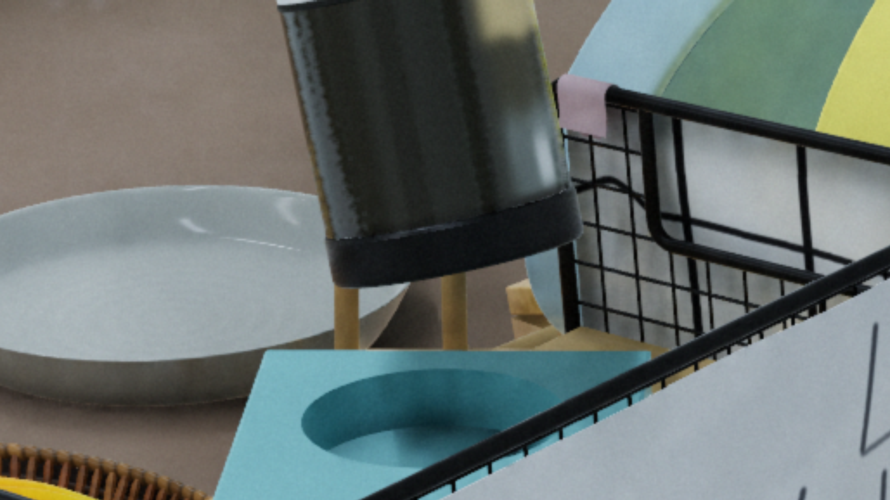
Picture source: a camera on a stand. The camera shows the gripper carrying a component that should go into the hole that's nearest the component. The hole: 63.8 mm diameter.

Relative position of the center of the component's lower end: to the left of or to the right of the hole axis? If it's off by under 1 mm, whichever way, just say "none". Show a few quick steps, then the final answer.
Lower end at (459, 260), hole at (433, 417)
Gap along the axis ≈ 38.2 mm
Pushed straight in, it lands at (464, 408)
Its miss has a component of 31.1 px to the right
Scale that way ≈ 4.15 px/mm
Offset = 31.1 / 4.15 = 7.5 mm
Answer: right
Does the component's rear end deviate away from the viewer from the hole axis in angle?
yes
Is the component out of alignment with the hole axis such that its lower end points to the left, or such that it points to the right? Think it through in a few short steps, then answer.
Lower end at (459, 260)
50 mm back along its center line: (416, 55)
If it were straight, that would be at (452, 60)
The difference has a component of 35.8 px to the left
At about 4.24 px/mm, that's 35.8 / 4.24 = 8.4 mm
Its rear end leans asin(8.4 / 50) = 10° that way, so its lower end points to the right
Answer: right
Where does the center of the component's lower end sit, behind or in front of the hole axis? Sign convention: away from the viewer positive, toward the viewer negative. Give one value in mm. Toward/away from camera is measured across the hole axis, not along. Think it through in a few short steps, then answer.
Lower end at (459, 260), hole at (433, 417)
Gap along the axis ≈ 38.2 mm
Pushed straight in, it lands at (464, 408)
Its miss has a component of 7.4 px away from the viewer
Scale that way ≈ 1.54 px/mm
Offset = 7.4 / 1.54 = 4.8 mm
Answer: +4.8
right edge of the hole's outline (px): (566, 412)
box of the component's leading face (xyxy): [333, 231, 584, 289]
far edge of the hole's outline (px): (432, 369)
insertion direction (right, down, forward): [0.05, 0.93, 0.36]
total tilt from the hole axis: 17 degrees
